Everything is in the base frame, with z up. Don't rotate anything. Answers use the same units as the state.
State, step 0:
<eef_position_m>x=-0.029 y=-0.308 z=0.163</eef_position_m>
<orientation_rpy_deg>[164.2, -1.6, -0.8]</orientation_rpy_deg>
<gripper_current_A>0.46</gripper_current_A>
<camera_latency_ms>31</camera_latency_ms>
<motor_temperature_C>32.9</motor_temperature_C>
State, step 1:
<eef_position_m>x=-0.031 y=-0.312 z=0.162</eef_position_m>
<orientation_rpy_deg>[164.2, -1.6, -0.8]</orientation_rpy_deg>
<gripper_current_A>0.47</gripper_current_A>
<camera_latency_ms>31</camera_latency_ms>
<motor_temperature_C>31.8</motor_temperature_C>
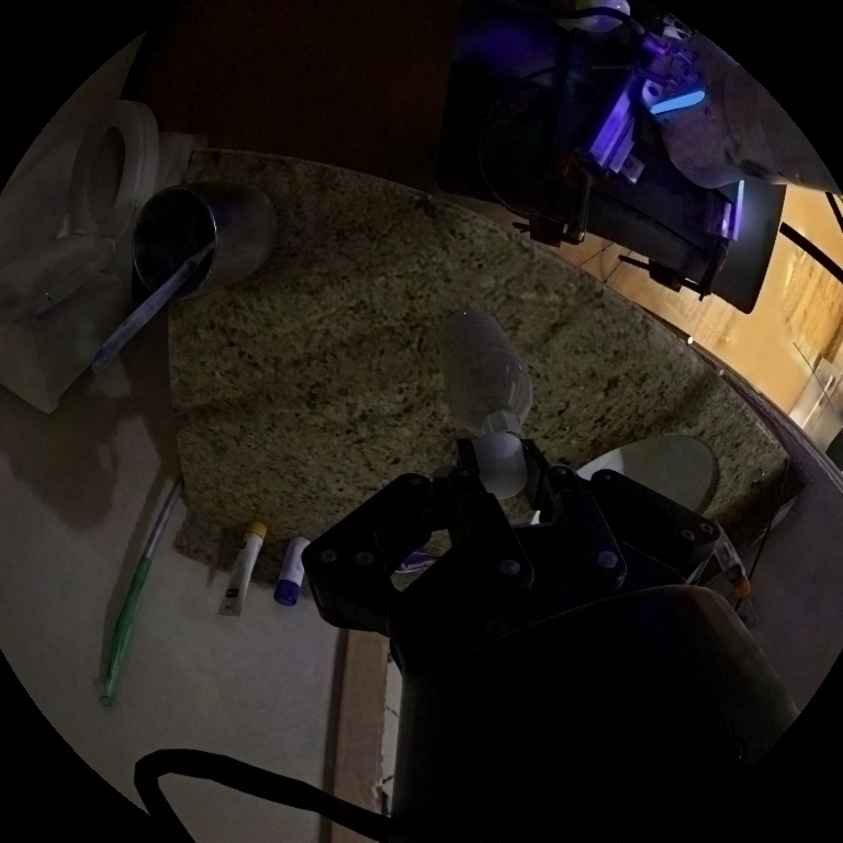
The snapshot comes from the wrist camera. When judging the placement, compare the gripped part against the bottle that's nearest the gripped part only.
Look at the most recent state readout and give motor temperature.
31.8 C
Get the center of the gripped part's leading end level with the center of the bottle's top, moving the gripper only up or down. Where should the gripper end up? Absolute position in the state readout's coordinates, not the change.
x=-0.031 y=-0.312 z=0.157
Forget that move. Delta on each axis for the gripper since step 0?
x=-0.002 y=-0.004 z=-0.001
